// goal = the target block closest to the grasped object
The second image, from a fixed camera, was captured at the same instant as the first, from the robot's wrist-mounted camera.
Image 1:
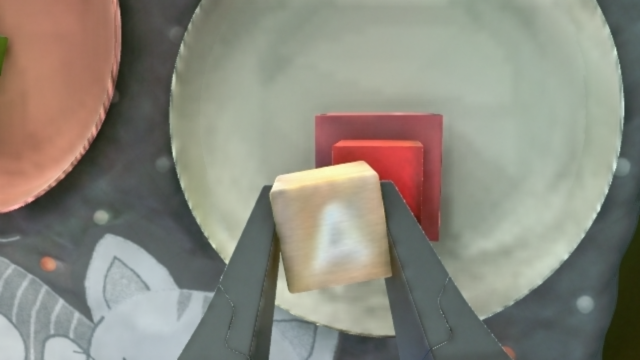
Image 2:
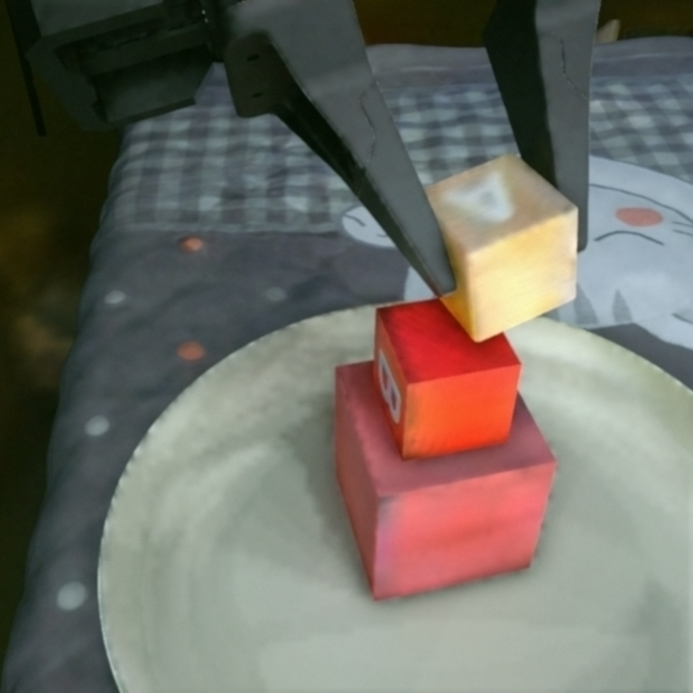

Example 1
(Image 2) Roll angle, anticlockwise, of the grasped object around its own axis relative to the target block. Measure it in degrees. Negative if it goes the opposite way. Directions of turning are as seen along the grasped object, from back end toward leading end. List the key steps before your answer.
Across its leading end, its midline runs from (448, 311) to (545, 268)
Matched to the target block, that would run from (444, 305) to (550, 273)
So it's rolled about 9° anticlockwise
Answer: 9

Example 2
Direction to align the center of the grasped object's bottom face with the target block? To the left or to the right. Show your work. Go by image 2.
Leading end at (497, 289), target block at (446, 334)
Gap along the axis ≈ 7.3 mm
Pushed straight on, it lands at (494, 311)
Its miss has a component of 44.9 px to the right
Scale that way ≈ 3.86 px/mm
Offset = 44.9 / 3.86 = 11.6 mm
Answer: left

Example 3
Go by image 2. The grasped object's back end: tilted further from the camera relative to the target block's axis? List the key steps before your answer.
Leading end at (497, 289)
20 mm back along its center line: (493, 229)
If it were straight, that would be at (506, 226)
The difference has a component of 3.4 px nearer to the camera
At about 2.35 px/mm, that's 3.4 / 2.35 = 1.4 mm
Its back end leans asin(1.4 / 20) = 4° that way, so its leading end points further from the camera
Answer: no

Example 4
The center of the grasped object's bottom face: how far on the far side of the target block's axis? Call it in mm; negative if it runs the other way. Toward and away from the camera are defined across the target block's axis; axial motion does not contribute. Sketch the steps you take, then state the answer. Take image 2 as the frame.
Leading end at (497, 289), target block at (446, 334)
Gap along the axis ≈ 7.3 mm
Pushed straight on, it lands at (494, 311)
Its miss has a component of 29.2 px further from the camera
Scale that way ≈ 2.5 px/mm
Offset = 29.2 / 2.5 = 11.7 mm
Answer: 11.7

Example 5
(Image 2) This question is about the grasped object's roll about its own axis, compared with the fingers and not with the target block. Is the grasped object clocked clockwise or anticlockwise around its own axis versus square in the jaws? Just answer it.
anticlockwise

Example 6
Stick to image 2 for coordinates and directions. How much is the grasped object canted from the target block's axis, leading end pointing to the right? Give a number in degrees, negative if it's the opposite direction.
9

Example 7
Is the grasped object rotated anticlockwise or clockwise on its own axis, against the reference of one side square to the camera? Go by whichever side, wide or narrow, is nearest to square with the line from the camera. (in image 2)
anticlockwise
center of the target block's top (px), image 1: (376, 190)
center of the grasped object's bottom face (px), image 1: (328, 211)
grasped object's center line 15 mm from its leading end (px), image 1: (330, 222)
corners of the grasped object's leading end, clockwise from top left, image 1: (275, 175), (365, 159), (379, 246), (292, 261)
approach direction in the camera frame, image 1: [0.14, -0.16, 0.98]
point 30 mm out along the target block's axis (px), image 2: (455, 240)
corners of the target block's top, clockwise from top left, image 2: (374, 307), (481, 290), (523, 364), (407, 385)
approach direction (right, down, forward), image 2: [0.00, 0.73, 0.68]
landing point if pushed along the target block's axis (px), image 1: (330, 206)

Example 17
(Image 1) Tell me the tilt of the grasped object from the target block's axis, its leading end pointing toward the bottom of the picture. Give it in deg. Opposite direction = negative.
0
